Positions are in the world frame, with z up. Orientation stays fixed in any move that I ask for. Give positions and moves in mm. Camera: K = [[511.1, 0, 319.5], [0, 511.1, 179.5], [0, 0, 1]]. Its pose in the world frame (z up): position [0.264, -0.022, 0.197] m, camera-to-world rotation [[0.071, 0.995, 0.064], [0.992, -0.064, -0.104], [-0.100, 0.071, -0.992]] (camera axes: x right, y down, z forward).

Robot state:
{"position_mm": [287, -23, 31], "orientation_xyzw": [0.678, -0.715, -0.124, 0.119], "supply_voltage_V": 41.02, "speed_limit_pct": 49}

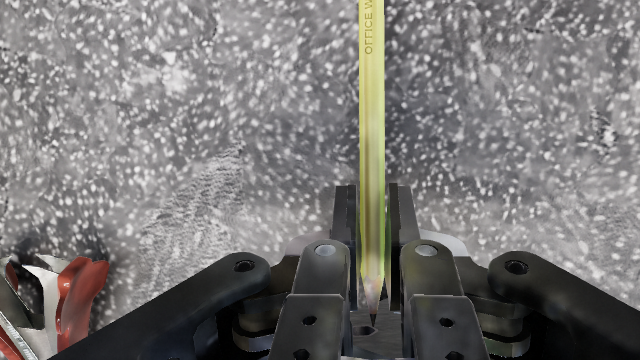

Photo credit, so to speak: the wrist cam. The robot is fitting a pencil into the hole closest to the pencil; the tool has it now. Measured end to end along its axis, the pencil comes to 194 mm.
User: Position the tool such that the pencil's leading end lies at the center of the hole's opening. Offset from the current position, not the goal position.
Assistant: [0, -4, 3]
